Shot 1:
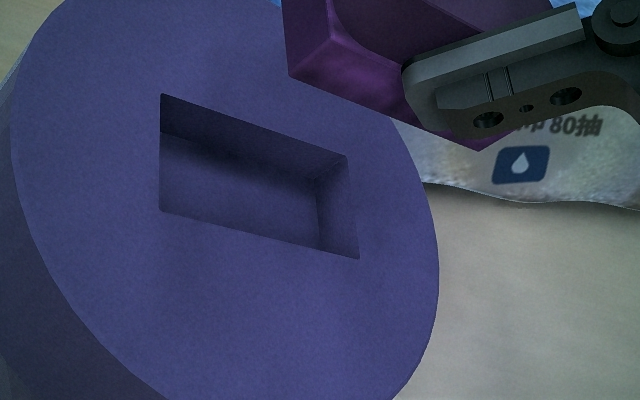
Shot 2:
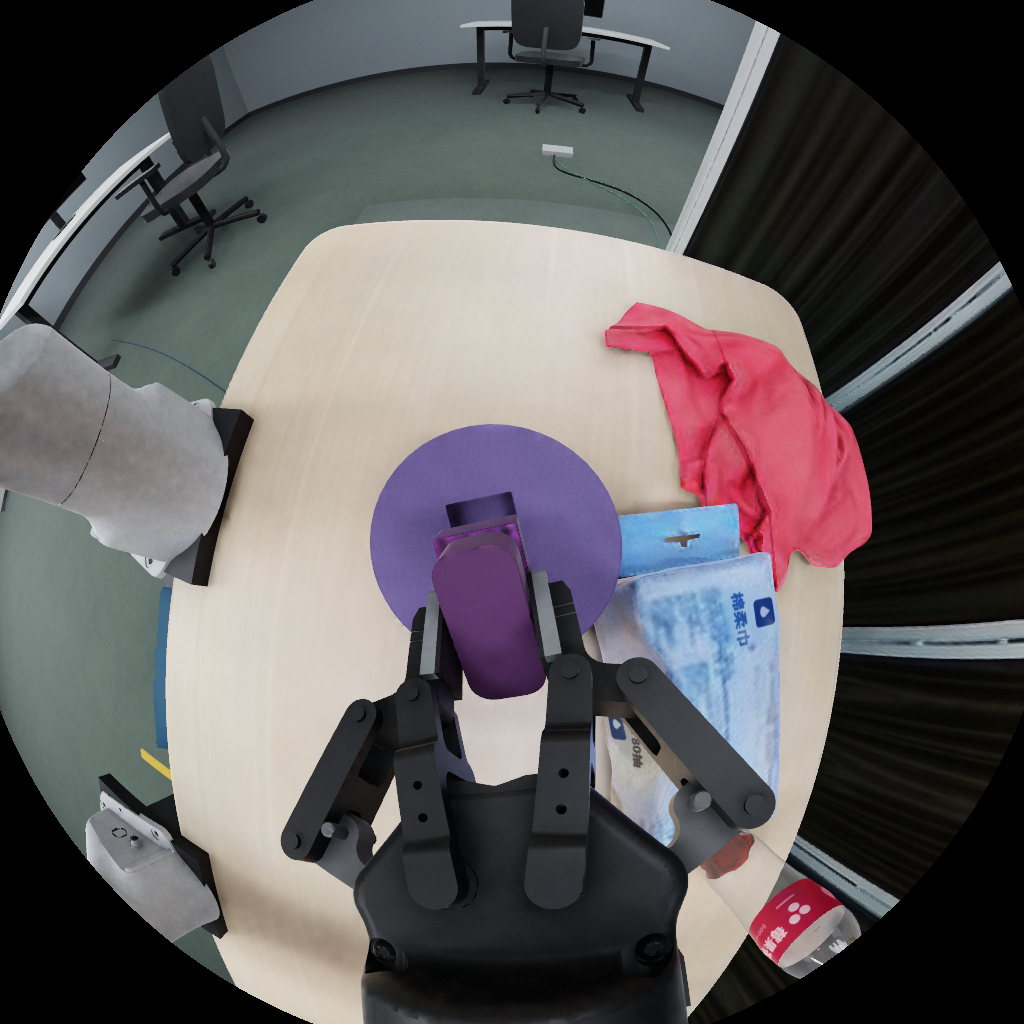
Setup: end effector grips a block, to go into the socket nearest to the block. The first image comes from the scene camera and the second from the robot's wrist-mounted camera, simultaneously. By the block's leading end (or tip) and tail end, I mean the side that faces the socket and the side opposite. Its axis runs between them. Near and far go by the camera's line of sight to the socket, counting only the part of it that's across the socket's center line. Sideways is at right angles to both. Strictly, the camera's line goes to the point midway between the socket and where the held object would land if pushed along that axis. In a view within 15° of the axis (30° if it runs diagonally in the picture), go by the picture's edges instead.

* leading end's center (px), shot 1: (383, 65)
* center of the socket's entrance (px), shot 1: (265, 180)
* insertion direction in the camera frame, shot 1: [-0.63, 0.41, 0.66]
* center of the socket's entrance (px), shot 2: (492, 557)
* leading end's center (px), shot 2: (497, 593)
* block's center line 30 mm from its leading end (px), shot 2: (491, 628)
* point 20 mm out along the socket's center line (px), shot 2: (489, 570)
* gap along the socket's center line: 5.1 cm
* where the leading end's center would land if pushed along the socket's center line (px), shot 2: (504, 554)
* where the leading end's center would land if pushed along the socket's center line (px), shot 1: (262, 158)
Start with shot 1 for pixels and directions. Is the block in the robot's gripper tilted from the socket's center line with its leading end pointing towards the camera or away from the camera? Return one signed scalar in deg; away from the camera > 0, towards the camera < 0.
0
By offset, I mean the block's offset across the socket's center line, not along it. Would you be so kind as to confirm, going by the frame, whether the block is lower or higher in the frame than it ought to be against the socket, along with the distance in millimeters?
Higher, 5 mm
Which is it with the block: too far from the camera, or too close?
Too far from the camera, 4 mm.
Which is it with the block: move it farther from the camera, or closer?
Move it closer to the camera, 4 mm.
